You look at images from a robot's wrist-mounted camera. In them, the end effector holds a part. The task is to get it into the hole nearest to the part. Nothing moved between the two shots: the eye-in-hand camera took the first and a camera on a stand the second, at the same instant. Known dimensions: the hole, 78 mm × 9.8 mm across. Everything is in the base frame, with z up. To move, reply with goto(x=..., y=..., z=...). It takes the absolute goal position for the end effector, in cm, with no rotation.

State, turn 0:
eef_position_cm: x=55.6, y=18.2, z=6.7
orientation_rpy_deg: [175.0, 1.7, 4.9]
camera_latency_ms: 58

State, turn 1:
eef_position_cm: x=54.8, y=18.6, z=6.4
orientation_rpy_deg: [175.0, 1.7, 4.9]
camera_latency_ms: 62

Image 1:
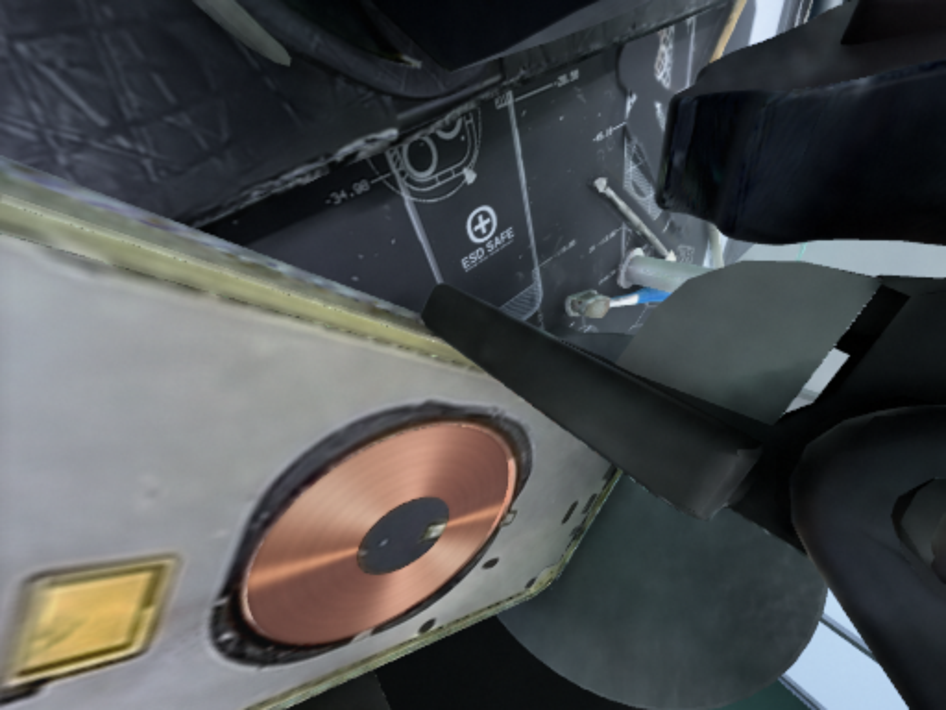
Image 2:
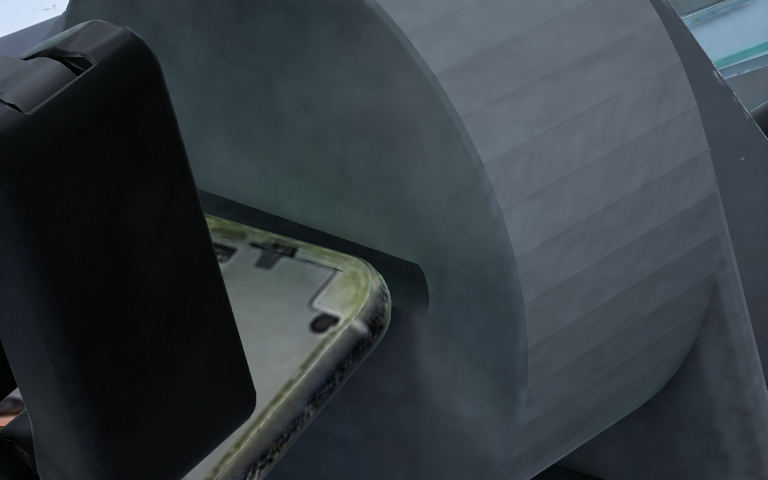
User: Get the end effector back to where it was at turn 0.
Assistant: goto(x=55.6, y=18.2, z=6.7)
